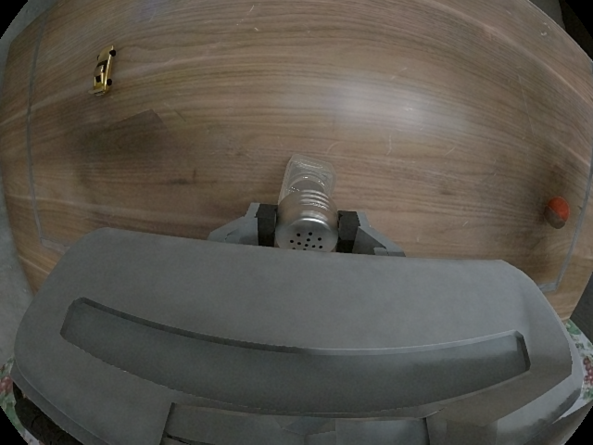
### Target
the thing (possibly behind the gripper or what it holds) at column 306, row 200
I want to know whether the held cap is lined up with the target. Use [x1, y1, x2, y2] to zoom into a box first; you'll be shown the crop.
[250, 160, 360, 270]
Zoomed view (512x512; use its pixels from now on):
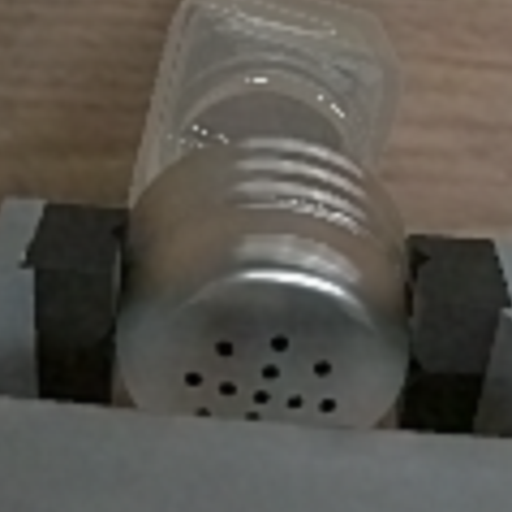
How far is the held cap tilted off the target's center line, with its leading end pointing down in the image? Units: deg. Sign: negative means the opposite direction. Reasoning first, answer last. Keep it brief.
Leading end at [266, 254]
20 mm back along its center line: [261, 379]
If it were straight, that would be at [263, 315]
The difference has a component of 69.1 px down in the image
At about 9.26 px/mm, that's 69.1 / 9.26 = 7.5 mm
Its tail end leans asin(7.5 / 20) = 22° that way, so its leading end points up in the image
Answer: -22
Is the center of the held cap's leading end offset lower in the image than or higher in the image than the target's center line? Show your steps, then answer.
Leading end at [266, 254], target at [260, 188]
Gap along the axis ≈ 16.6 mm
Pushed straight on, it lands at [267, 216]
Its miss has a component of 28.1 px down in the image
Scale that way ≈ 7.51 px/mm
Offset = 28.1 / 7.51 = 3.7 mm
Answer: Lower
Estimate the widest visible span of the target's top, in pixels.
232
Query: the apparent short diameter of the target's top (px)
226
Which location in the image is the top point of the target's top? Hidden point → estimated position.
[262, 70]
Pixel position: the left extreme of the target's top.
[144, 186]
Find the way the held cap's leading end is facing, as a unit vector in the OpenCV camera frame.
[0.06, -0.66, 0.75]
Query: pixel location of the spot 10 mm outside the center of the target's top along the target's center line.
[259, 208]
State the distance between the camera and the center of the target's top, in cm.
14.4 cm
